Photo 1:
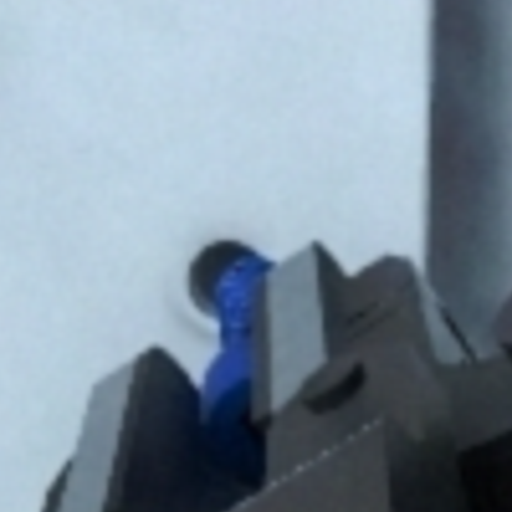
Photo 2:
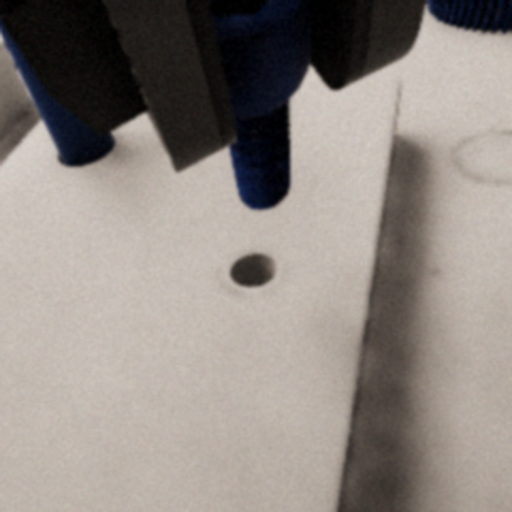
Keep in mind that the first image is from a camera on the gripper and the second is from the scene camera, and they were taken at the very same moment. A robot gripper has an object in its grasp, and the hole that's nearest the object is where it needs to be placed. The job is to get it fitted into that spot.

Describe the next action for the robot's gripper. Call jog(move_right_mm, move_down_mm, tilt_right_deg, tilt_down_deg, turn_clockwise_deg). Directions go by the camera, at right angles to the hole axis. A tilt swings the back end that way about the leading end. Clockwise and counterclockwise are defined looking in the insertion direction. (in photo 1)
jog(-3.4, 0.1, -5, -22, 0)
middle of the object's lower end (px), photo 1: (256, 292)
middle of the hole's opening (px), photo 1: (228, 281)
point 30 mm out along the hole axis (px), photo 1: (217, 304)
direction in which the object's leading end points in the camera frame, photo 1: [-0.02, -0.43, 0.90]
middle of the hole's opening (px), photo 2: (253, 269)
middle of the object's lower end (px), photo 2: (264, 187)
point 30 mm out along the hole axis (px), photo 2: (230, 87)
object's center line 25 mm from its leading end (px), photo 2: (245, 17)
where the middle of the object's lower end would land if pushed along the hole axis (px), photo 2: (271, 270)
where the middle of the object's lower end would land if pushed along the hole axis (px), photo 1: (259, 281)
